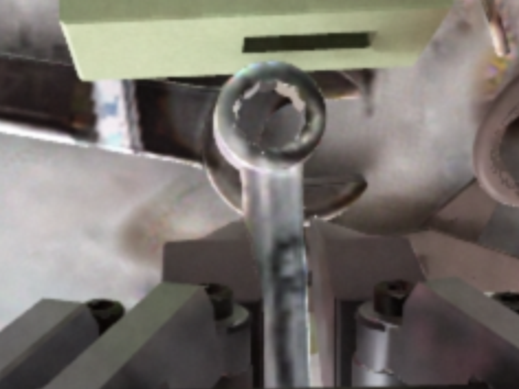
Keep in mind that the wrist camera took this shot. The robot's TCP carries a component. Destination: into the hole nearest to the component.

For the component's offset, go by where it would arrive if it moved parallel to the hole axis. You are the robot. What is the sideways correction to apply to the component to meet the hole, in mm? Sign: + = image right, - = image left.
+7.0 mm
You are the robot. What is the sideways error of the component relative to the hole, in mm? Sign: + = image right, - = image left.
-7.0 mm
